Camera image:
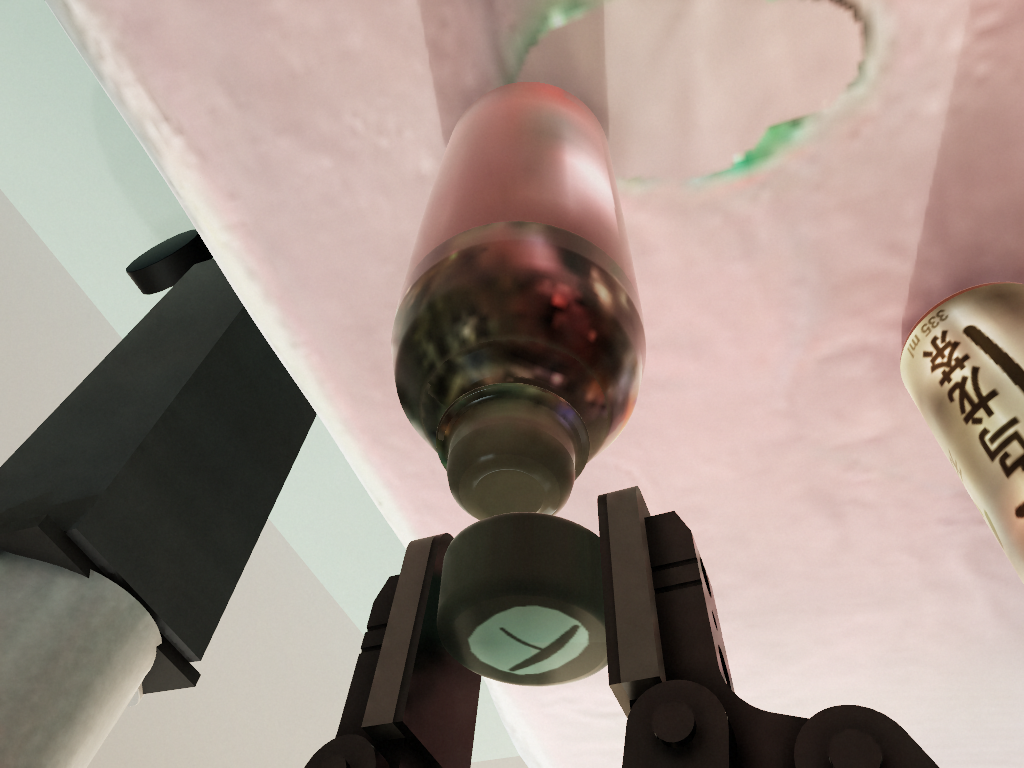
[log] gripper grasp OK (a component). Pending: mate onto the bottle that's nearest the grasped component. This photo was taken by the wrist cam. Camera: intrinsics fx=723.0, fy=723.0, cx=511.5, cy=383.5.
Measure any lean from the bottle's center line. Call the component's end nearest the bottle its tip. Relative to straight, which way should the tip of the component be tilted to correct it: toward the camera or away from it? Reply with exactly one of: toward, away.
away
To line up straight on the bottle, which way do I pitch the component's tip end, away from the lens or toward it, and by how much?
Away from the lens, 2°
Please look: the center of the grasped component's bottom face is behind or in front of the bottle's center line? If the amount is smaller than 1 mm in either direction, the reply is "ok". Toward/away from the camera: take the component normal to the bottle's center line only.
in front
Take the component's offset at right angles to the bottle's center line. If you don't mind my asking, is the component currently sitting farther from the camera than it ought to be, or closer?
closer
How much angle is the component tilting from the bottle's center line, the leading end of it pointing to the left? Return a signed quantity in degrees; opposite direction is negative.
1
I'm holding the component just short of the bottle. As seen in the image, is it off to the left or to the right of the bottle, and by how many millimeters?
To the right, 5.1 mm
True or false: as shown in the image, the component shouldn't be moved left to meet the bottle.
False
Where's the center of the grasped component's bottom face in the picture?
[530, 563]
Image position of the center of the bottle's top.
[508, 495]
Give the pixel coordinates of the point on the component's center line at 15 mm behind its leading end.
[527, 641]
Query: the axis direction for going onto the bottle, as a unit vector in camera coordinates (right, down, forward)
[0.07, -0.58, 0.81]
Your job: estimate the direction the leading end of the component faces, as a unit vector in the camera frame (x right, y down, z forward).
[0.06, -0.60, 0.80]
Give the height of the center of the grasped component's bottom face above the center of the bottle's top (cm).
1.92 cm
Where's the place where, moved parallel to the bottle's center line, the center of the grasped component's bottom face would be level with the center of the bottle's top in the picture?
[535, 486]
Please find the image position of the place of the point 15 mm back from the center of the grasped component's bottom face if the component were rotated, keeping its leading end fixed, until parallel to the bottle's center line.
[526, 639]
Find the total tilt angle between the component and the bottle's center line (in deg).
2°
